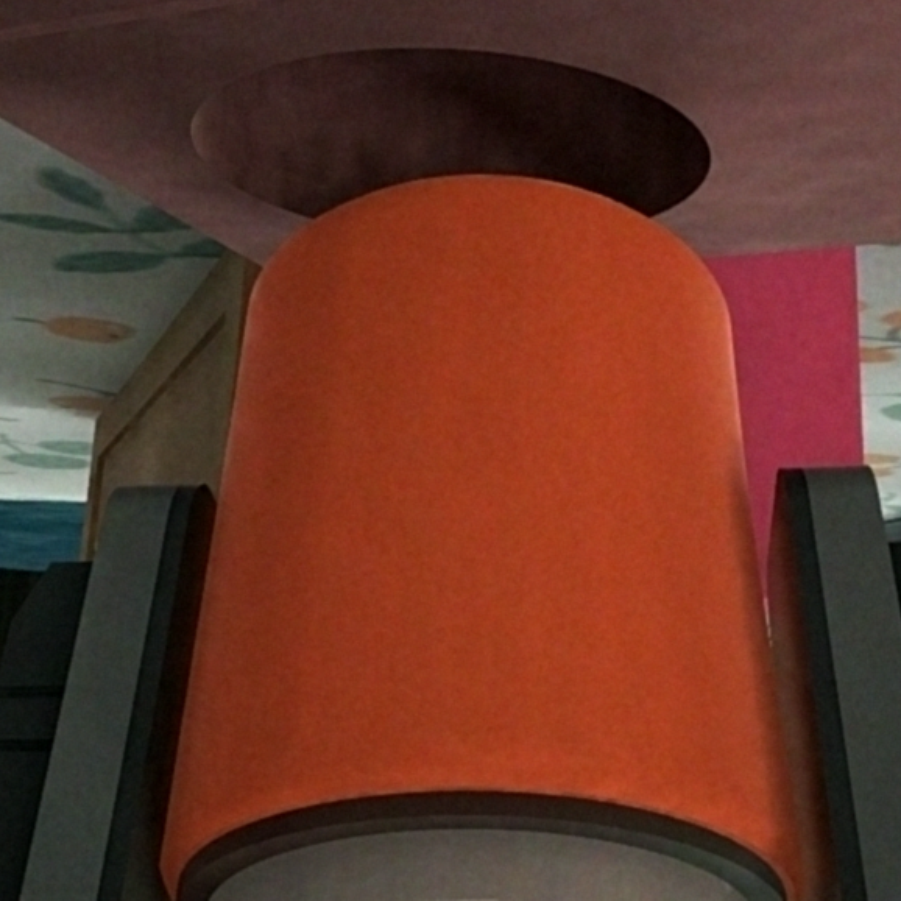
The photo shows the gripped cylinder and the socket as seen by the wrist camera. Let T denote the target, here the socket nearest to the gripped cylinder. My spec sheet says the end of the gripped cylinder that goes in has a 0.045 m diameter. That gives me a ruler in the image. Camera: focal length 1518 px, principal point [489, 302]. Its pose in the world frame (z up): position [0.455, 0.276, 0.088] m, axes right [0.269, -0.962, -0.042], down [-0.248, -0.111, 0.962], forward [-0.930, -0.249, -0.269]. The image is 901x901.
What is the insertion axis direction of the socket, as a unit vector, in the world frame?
[0.00, 0.00, -1.00]
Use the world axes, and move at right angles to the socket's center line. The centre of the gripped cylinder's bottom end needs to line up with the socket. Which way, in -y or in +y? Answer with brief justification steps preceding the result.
Move right ≈ -4.0 mm, along [0.25, -0.97, 0.00]
Move away from the camera ≈ -10.1 mm, along [-0.97, -0.25, 0.00]
y: -4.0 × -0.97 + -10.1 × -0.25 = 6.4 mm
Final answer: +y
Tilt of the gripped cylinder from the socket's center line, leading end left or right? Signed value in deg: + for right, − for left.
0
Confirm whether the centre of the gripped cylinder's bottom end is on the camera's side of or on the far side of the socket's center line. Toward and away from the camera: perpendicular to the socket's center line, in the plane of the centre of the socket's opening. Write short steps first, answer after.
Leading end at [490, 336], socket at [453, 161]
Gap along the axis ≈ 13.1 mm
Pushed straight in, it lands at [496, 201]
Its miss has a component of 38.3 px away from the camera
Scale that way ≈ 3.8 px/mm
Offset = 38.3 / 3.8 = 10.1 mm
Final answer: Far side
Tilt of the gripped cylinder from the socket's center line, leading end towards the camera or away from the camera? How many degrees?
Away, 23°
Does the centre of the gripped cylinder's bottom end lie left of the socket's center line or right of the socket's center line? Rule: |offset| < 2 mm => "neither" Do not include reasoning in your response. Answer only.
Right
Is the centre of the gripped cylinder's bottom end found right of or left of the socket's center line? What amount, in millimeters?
Right, 4.0 mm
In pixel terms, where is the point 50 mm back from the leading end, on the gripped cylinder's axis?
[475, 895]
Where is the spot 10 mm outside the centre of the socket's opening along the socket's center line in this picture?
[448, 270]
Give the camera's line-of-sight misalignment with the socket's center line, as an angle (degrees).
69°
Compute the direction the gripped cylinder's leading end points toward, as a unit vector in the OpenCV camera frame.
[0.02, -0.78, 0.63]
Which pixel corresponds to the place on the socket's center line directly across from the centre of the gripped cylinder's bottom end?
[446, 305]
